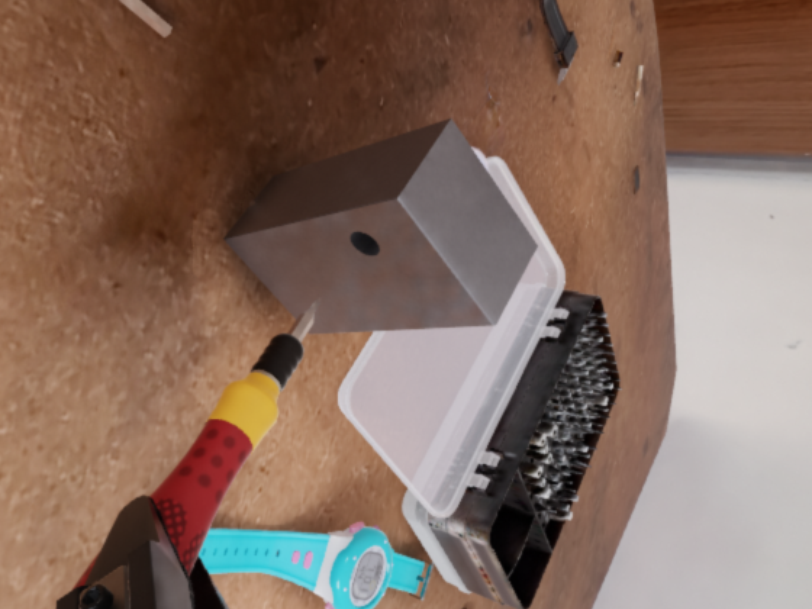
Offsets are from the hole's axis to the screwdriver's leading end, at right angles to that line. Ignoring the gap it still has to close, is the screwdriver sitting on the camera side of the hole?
No
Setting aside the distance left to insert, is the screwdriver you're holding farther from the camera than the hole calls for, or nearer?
Farther
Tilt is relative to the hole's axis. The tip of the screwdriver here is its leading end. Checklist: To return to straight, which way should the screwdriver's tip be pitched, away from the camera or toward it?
The tip should be pitched 12.9° toward the camera.
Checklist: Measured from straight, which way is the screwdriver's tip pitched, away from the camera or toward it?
The tip is pitched 12.9° away from the camera.
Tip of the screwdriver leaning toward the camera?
No
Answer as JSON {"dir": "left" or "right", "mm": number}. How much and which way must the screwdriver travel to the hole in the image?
{"dir": "right", "mm": 2}
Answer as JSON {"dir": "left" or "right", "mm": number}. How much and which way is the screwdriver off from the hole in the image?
{"dir": "left", "mm": 2}
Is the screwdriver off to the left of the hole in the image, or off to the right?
It's off to the left.
